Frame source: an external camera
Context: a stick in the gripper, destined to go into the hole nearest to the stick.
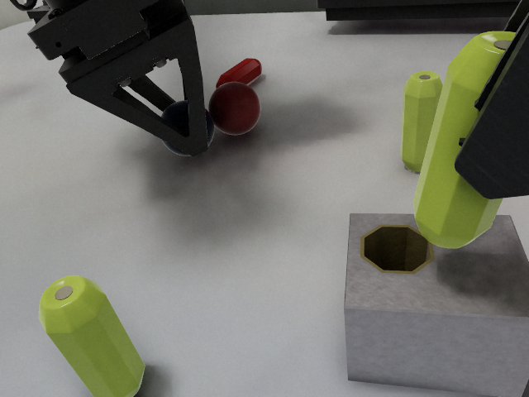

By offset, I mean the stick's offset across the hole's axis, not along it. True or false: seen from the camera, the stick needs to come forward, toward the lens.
False

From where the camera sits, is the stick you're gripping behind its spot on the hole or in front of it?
In front

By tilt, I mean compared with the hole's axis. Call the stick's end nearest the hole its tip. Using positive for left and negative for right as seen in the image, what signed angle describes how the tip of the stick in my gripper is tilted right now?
8°

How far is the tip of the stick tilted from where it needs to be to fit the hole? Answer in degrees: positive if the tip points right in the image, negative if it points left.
-8°

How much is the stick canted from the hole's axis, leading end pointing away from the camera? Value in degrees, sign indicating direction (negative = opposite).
1
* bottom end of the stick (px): (443, 232)
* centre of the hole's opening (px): (396, 247)
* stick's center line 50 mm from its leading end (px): (505, 52)
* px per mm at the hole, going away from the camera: 2.2
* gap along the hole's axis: 15.5 mm
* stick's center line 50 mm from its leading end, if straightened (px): (469, 50)
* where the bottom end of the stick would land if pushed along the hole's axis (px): (438, 271)
